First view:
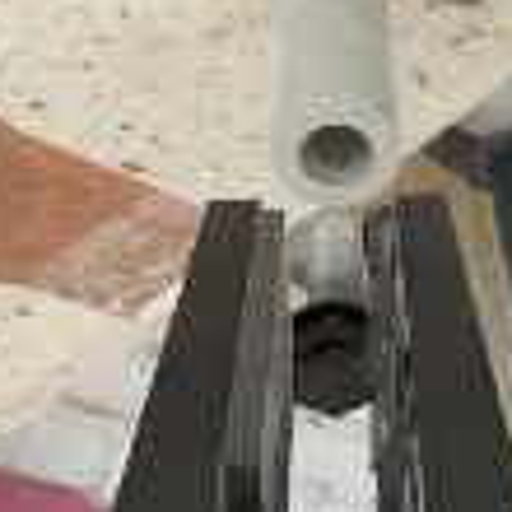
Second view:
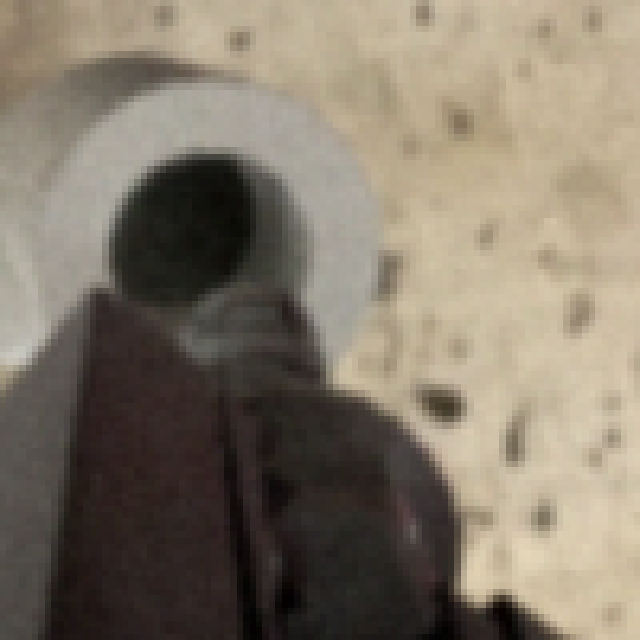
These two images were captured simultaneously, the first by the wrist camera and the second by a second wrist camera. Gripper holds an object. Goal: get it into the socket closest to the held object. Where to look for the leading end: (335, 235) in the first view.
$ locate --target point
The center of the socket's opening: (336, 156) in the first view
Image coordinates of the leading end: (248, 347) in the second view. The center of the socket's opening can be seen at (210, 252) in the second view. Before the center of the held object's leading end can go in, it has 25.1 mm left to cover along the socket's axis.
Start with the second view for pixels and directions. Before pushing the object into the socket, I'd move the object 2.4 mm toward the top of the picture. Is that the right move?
Not yet. Swing the object's tail end 6° right and 8° toward the top of the picture, pivoting on its leading end. Then make that move, and push it straight in.

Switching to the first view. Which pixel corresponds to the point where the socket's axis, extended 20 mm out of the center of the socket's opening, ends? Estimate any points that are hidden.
(337, 228)

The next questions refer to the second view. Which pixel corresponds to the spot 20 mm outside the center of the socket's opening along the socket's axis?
(262, 292)

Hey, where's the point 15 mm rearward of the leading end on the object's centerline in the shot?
(264, 435)

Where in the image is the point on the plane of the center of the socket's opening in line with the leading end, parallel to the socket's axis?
(185, 289)

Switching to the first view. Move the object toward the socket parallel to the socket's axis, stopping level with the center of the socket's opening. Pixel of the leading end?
(334, 142)
